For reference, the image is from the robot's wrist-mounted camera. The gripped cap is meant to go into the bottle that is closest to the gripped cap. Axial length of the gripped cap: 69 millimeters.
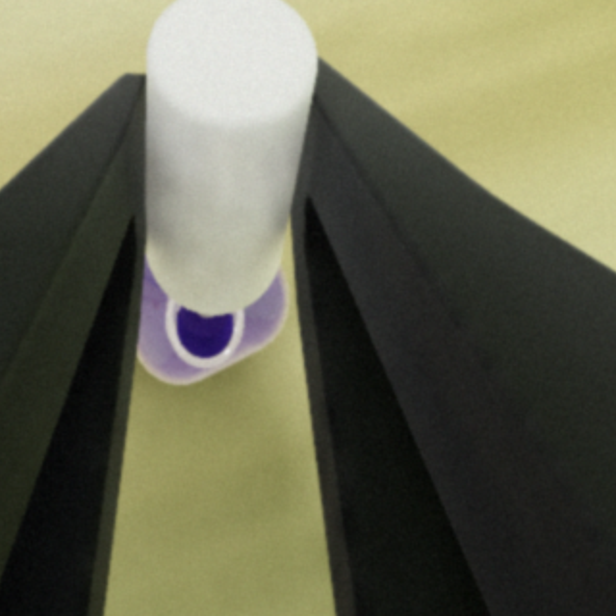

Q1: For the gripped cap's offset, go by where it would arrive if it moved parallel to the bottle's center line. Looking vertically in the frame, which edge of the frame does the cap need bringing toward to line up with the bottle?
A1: The bottom edge

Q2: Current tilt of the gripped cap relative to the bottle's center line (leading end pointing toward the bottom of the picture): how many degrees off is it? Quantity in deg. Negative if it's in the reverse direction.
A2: 26

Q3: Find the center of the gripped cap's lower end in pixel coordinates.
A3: (207, 306)

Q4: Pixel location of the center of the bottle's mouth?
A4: (204, 324)

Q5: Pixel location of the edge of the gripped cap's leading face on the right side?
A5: (219, 306)

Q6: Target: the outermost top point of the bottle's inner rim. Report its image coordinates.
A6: (204, 292)

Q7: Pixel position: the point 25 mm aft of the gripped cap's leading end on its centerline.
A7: (212, 246)

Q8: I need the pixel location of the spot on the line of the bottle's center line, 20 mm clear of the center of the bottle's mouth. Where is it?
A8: (204, 360)

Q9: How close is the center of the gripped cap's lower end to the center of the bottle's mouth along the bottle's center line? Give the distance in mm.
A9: Unclear from nearly end-on: probably 0 to 10 mm. A side view would help.

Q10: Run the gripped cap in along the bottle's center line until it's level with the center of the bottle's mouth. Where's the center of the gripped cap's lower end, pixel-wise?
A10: (206, 301)

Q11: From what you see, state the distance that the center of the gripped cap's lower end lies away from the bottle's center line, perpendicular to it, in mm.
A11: 3
